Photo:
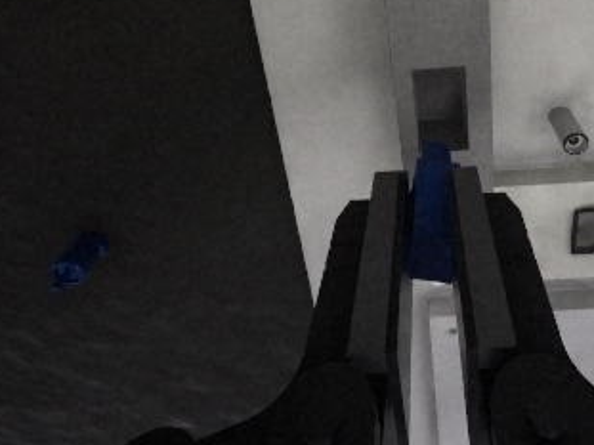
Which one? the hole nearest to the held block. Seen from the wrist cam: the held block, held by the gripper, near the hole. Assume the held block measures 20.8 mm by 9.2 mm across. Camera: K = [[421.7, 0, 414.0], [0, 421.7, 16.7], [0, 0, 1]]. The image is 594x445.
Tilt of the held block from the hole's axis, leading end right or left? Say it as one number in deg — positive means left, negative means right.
0
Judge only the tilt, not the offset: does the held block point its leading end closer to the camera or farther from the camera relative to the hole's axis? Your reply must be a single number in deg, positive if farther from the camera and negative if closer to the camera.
6
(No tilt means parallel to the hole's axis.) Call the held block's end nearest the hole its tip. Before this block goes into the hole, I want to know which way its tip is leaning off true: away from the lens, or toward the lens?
Away from the lens
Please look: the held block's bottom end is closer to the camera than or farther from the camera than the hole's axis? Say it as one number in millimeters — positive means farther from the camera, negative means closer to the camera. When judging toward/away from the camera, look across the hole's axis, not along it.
9.4
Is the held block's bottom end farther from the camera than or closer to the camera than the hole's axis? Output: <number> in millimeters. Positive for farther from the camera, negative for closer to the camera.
9.4
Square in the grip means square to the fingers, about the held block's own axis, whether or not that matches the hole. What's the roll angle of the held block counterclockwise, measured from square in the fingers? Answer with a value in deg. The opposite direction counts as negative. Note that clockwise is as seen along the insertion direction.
-12
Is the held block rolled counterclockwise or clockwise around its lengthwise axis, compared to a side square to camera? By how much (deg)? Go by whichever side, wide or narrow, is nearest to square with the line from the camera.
11° clockwise
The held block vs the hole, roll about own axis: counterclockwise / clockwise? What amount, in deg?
13° clockwise
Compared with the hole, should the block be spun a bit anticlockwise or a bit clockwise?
anticlockwise
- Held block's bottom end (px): (429, 175)
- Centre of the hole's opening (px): (441, 111)
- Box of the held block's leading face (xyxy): [410, 139, 449, 209]
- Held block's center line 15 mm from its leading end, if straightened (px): (432, 225)
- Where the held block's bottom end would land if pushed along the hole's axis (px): (427, 142)
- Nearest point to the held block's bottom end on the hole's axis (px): (444, 141)
